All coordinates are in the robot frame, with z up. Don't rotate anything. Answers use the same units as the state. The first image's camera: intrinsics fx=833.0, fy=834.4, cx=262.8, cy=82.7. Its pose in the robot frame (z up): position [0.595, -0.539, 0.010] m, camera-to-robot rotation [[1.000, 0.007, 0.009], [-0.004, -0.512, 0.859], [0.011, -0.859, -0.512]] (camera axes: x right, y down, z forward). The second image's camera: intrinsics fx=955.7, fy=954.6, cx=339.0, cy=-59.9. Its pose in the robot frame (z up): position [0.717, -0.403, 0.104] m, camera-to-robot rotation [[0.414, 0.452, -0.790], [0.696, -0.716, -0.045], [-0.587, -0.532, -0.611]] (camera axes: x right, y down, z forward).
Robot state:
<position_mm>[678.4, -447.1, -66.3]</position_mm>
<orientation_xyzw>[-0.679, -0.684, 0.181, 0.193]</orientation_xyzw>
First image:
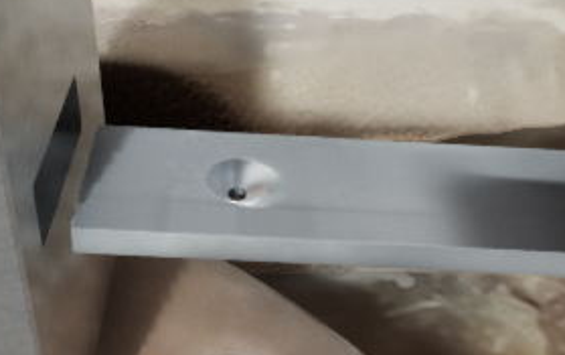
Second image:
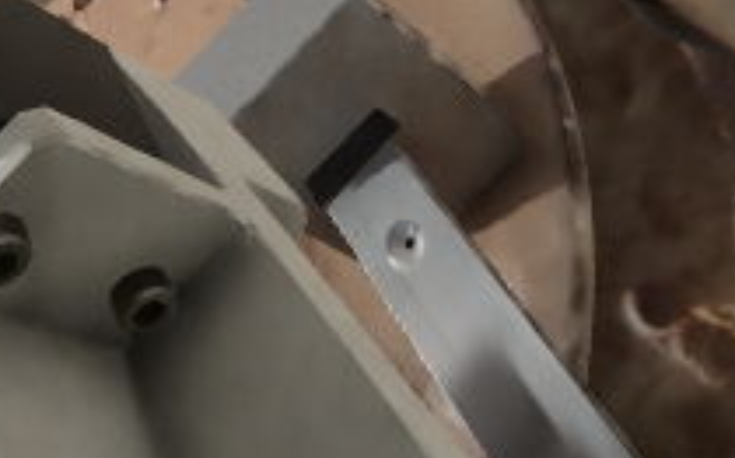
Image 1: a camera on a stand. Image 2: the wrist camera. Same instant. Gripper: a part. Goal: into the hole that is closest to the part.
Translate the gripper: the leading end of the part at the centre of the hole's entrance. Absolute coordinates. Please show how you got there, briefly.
Now at [678.4, -447.1, -66.3]
Move by [-3.0, 0.8, 4.4]
x: 678.4 - 3.0 = 675.4
y: -447.1 + 0.8 = -446.3
z: -66.3 + 4.4 = -61.9
Final answer: [675.4, -446.3, -61.9]

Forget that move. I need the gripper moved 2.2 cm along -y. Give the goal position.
[678.4, -469.1, -66.3]
